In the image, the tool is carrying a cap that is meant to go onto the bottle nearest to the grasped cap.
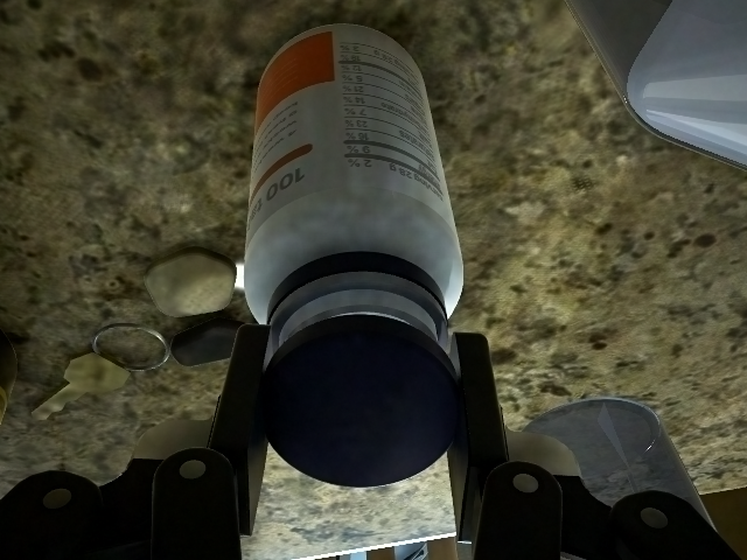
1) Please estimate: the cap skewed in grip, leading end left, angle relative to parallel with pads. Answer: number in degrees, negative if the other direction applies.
0
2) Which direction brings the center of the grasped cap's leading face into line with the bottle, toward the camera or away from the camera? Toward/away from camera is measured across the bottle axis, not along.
away
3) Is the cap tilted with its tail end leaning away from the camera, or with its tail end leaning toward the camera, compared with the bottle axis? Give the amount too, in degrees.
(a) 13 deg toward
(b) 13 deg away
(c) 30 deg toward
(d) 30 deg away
a
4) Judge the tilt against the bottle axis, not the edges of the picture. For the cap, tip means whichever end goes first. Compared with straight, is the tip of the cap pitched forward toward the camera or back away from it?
The tip is pitched back away from the camera.
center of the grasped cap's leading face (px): [360, 395]
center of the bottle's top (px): [359, 360]
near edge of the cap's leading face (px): [356, 313]
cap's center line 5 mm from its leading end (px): [360, 412]
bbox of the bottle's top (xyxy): [278, 304, 439, 408]
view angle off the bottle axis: 50 deg
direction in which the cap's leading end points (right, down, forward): [0.00, -0.52, 0.86]
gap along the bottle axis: 9 mm
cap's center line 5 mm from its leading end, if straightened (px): [362, 416]
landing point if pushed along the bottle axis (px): [358, 358]
